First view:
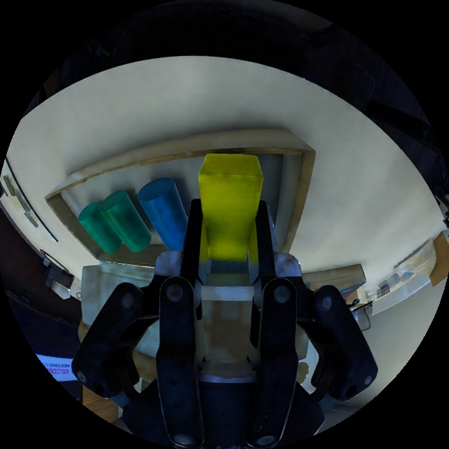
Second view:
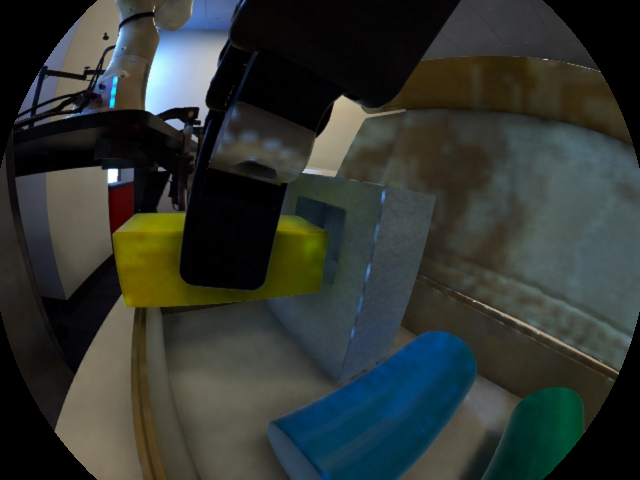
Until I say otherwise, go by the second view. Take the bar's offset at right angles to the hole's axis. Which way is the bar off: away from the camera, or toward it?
away

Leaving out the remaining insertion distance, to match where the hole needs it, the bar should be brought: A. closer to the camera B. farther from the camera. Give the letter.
A

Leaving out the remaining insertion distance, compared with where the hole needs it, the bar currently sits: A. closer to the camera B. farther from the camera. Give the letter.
B

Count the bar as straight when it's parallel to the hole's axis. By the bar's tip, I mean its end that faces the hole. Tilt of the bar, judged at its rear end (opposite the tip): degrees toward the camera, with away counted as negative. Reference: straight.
-6°

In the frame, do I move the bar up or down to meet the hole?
up

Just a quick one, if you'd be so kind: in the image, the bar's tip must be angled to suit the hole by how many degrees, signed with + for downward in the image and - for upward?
-3°

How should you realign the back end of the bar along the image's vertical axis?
Tilt it down
